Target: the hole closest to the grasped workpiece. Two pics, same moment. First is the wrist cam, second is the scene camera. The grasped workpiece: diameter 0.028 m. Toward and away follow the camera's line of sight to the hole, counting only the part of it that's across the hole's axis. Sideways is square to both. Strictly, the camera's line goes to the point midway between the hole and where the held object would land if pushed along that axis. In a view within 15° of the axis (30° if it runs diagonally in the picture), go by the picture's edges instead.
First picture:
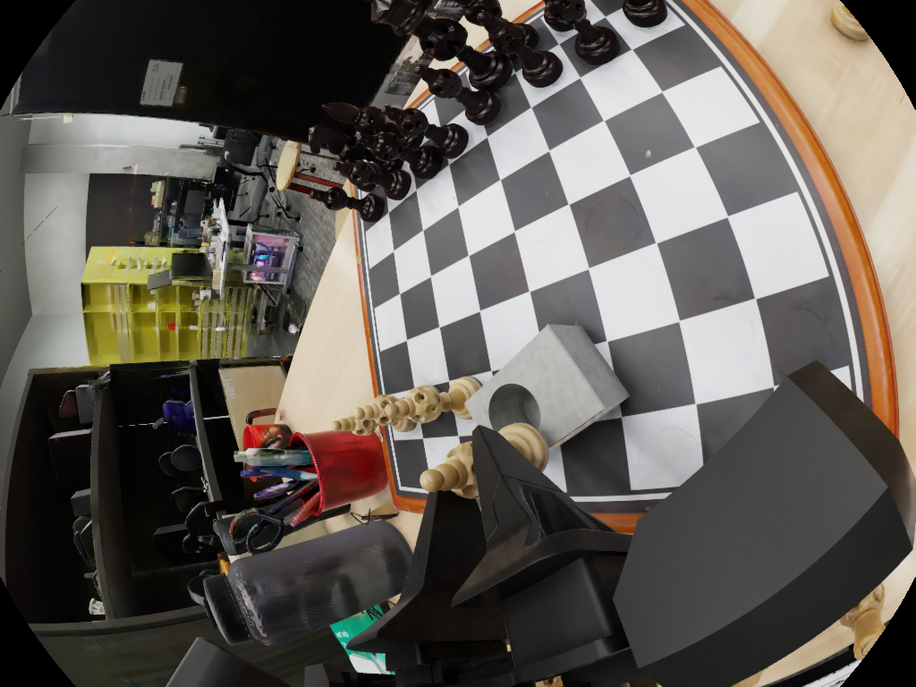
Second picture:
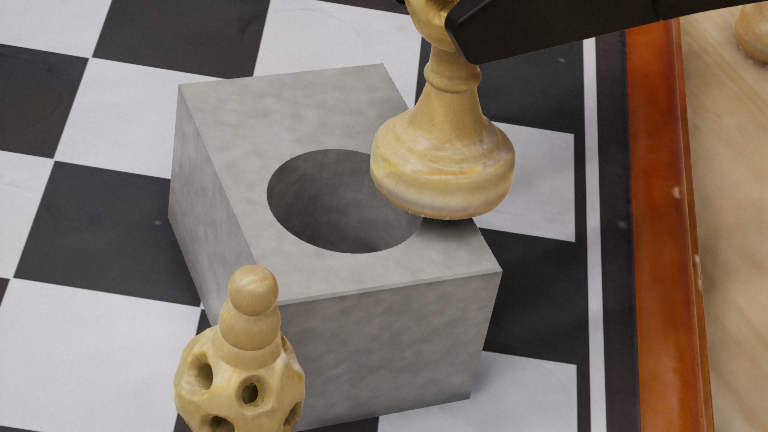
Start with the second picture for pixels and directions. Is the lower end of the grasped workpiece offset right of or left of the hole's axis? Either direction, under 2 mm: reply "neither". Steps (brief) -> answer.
Leading end at [440, 182], hole at [345, 199]
Gap along the axis ≈ 3.7 mm
Pushed straight in, it lands at [437, 197]
Its miss has a component of 89.1 px right
Scale that way ≈ 5.11 px/mm
Offset = 89.1 / 5.11 = 17.4 mm
Final answer: Right

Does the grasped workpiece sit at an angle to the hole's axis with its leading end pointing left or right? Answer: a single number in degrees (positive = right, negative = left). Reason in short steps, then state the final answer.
Leading end at [440, 182]
20 mm back along its center line: [450, 93]
If it were straight, that would be at [457, 101]
The difference has a component of 7.9 px left
At about 5.31 px/mm, that's 7.9 / 5.31 = 1.5 mm
Its rear end leans asin(1.5 / 20) = 4° that way, so its leading end points right
Final answer: 4

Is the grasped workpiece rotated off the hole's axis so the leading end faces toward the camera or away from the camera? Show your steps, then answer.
Leading end at [440, 182]
20 mm back along its center line: [450, 93]
If it were straight, that would be at [457, 101]
The difference has a component of 7.3 px away from the camera
At about 3.15 px/mm, that's 7.3 / 3.15 = 2.3 mm
Its rear end leans asin(2.3 / 20) = 7° that way, so its leading end points toward the camera
Final answer: Toward

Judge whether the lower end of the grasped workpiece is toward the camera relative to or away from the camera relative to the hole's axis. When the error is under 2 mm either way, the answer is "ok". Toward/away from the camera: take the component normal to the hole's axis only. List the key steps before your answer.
The second picture: leading end at [440, 182], hole at [345, 199]
The first picture: leading end at [523, 451], hole at [513, 414]
Let g be the gap along the axis, d the offset away from the second picture's camera, and s the offset to the right in the second picture
s ≈ 17.4 mm
In the second picture it looks 6.4 mm out along the axis: 0.76 g + 0.65 d - 0.02 s = 6.4
In the first picture it looks 0.0 mm out along the axis: 0.6 g - 0.79 d + 0.14 s = 0.0
Solving: g = 3.8 mm, d = 6.0 mm
Final answer: Away
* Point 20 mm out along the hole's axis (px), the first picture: [487, 422]
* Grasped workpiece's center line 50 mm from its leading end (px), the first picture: [458, 475]
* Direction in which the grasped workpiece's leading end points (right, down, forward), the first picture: [0.62, 0.08, 0.78]
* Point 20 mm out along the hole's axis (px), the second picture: [359, 118]
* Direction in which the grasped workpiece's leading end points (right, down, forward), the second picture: [-0.08, 0.83, 0.56]
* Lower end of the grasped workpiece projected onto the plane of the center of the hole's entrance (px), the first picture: [528, 449]
